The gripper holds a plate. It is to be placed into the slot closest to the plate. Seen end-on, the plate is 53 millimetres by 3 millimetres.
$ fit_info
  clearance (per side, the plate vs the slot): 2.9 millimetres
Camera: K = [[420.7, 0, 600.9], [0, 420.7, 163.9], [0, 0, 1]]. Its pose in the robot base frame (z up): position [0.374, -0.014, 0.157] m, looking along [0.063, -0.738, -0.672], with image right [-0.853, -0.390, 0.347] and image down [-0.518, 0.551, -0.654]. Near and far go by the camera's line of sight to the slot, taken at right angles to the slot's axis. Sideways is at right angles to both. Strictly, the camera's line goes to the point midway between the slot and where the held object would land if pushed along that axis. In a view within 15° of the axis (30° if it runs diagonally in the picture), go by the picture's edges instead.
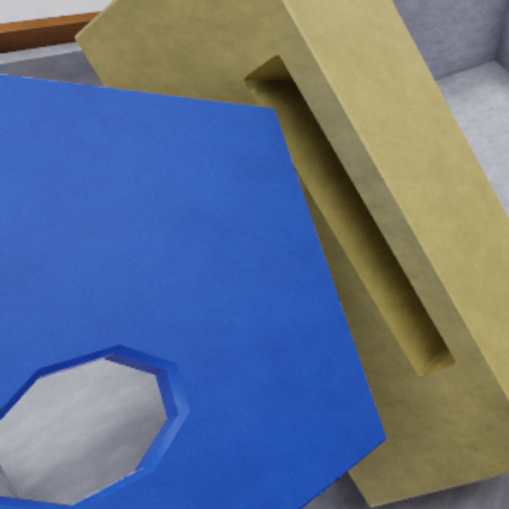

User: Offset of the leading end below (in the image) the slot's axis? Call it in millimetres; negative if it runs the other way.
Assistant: +4.0

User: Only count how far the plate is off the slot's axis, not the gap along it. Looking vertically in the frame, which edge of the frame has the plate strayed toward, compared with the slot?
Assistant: The bottom edge

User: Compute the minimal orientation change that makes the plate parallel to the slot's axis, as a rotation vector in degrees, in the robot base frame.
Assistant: [-9, -4, 9]

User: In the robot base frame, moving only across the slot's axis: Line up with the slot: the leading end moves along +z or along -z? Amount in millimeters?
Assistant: +z, 2.3 mm

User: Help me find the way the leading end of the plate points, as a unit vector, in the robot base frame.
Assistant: [-0.17, -0.82, -0.55]

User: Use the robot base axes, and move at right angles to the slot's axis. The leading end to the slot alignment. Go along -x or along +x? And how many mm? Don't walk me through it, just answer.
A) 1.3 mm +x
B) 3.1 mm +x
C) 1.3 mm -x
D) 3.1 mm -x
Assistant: B

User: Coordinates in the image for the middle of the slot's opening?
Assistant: (352, 225)

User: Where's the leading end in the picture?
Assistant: (322, 268)

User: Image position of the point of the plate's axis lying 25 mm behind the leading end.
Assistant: (81, 331)

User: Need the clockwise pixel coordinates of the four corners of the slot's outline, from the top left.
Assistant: (242, 78), (278, 53), (457, 363), (418, 377)

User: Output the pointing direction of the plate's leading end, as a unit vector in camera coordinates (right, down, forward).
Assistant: [0.27, 0.00, 0.96]

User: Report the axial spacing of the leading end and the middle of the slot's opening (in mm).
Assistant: 8.3 mm

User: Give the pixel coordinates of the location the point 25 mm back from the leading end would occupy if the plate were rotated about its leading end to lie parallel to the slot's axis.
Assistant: (102, 388)

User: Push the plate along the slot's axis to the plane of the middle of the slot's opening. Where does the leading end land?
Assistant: (363, 246)
